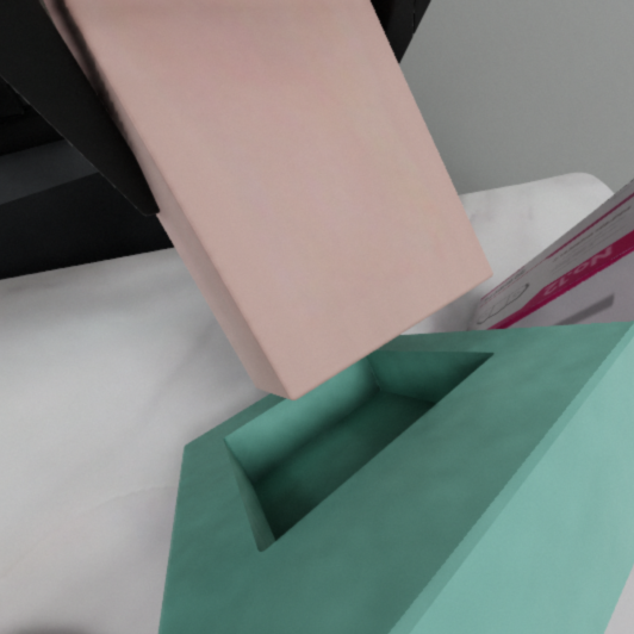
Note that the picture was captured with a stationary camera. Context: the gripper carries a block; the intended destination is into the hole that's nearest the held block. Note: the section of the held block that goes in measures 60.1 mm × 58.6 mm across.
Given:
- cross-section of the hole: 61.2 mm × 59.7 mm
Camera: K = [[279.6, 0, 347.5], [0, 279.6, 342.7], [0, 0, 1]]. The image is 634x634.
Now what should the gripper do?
Swing the block's rear end 2.5° right and 6.5° towards the camera, pivoting on its leading end. Move the block 0.0129 m left and 0.0094 m towards the camera. Then slide it straight in.

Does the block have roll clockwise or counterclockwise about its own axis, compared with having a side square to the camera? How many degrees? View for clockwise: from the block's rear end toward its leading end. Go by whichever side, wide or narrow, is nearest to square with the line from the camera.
counterclockwise, 25.1°

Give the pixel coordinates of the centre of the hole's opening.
(336, 402)

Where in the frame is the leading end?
(356, 342)

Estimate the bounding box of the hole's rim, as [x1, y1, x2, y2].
[223, 350, 495, 559]

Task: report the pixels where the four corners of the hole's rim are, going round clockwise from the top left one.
(223, 438), (363, 350), (495, 352), (257, 559)

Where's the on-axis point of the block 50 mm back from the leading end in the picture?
(276, 190)

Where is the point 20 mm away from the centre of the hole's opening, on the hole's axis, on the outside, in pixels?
(304, 339)

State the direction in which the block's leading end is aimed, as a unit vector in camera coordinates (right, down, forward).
[0.47, 0.88, 0.10]

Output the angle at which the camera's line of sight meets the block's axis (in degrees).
83.7°

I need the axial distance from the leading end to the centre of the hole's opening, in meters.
0.0112 m

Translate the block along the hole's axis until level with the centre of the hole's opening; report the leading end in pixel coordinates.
(370, 373)

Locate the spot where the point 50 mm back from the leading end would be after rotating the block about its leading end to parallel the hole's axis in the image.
(280, 178)

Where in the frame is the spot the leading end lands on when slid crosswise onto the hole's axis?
(319, 368)
